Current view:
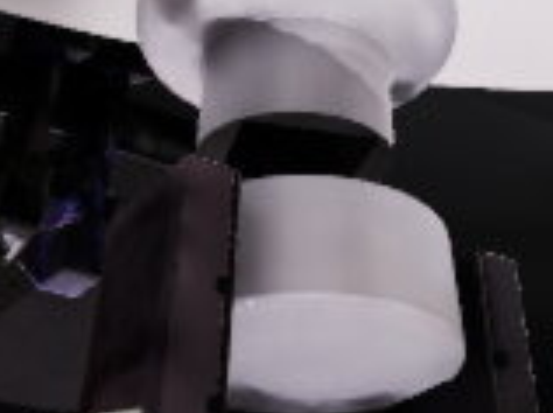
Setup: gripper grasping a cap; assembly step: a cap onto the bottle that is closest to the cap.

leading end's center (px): [302, 250]
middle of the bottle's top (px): [294, 160]
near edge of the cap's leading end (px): [303, 174]
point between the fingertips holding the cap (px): [320, 231]
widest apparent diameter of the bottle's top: 197 px
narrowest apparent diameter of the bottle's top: 89 px
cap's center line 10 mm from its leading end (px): [304, 327]
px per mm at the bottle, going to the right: 6.4
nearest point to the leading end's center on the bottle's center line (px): [294, 269]
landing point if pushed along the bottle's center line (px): [302, 139]
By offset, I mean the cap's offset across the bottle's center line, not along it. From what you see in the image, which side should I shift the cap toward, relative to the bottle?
The left
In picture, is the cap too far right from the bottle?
Yes
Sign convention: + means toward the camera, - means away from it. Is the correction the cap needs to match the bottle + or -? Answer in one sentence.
The correction is -.
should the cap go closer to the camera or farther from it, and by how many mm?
farther from the camera, 7 mm
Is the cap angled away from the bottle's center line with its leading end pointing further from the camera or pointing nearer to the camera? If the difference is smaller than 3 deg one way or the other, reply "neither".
further
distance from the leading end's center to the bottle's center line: 7 mm
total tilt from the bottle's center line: 6 deg
